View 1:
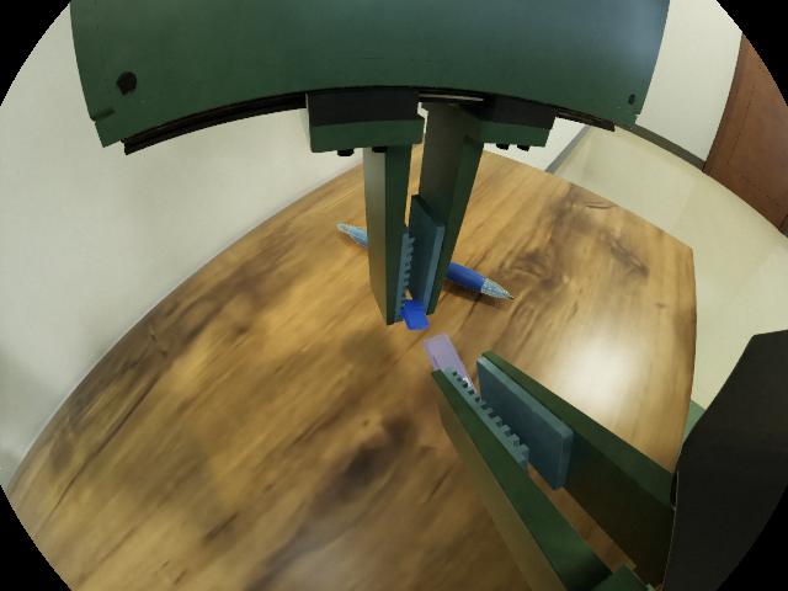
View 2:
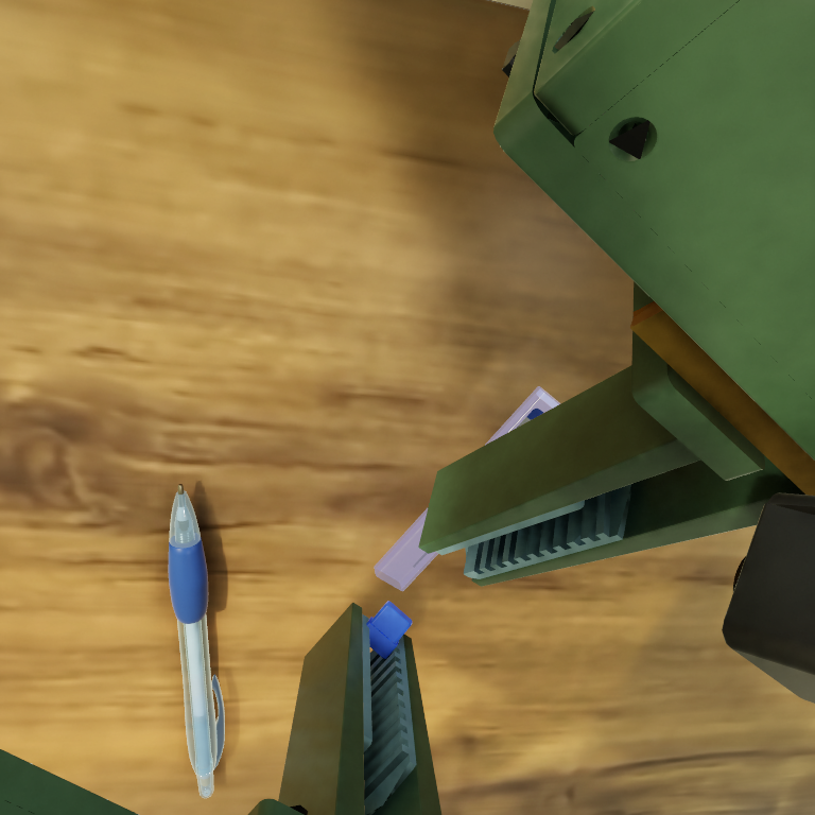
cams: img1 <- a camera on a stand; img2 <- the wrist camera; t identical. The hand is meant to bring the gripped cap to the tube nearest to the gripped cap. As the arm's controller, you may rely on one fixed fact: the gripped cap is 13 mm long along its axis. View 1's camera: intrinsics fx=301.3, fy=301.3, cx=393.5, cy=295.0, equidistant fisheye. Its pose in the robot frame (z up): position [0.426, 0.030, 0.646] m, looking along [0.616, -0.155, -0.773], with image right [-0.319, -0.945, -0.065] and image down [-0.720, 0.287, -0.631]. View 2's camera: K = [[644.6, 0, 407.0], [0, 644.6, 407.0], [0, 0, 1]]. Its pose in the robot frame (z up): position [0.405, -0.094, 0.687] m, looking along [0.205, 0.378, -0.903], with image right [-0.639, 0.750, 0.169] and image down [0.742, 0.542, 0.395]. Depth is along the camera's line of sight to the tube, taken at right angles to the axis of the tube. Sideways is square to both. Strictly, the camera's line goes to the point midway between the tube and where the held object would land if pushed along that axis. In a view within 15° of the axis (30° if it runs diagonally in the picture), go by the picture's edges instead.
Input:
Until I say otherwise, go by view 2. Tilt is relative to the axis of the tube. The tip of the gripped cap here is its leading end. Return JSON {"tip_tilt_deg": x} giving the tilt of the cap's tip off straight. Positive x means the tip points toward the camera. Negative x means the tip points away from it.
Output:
{"tip_tilt_deg": -5.2}

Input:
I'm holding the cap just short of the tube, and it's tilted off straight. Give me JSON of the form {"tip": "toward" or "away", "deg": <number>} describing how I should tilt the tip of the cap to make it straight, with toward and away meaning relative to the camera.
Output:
{"tip": "toward", "deg": 5.2}

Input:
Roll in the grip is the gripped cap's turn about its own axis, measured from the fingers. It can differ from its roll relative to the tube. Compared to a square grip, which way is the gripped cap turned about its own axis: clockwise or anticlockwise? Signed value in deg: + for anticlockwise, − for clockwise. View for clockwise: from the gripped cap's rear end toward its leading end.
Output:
+21.1

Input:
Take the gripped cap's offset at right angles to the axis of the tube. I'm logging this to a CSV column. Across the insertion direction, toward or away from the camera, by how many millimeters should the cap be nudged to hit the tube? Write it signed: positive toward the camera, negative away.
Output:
-3.0

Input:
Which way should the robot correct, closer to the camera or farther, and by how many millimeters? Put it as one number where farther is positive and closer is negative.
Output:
+3.0 mm

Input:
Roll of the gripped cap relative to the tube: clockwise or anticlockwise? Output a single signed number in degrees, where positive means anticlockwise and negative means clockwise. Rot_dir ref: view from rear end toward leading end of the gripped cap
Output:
+28.9

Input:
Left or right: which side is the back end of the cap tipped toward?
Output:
Right
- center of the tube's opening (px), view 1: (434, 338)
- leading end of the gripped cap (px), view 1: (419, 327)
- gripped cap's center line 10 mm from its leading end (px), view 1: (410, 307)
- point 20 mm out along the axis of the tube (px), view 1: (417, 303)
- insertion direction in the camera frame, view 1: [0.32, 0.72, -0.62]
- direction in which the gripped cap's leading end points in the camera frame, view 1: [0.32, 0.78, -0.53]
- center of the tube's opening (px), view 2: (388, 579)
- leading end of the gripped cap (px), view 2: (400, 612)
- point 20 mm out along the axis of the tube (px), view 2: (345, 625)
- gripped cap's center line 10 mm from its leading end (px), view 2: (378, 638)
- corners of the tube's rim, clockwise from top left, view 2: (375, 567), (399, 582), (401, 590), (376, 576)
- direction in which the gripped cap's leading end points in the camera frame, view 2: [0.62, -0.77, -0.11]
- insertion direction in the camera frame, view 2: [0.64, -0.74, -0.21]
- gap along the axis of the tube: 3.3 mm
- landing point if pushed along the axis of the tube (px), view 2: (407, 604)
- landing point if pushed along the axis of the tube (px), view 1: (422, 333)

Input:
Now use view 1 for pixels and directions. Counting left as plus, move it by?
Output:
-3.7 mm

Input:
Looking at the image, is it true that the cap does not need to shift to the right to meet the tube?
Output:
No
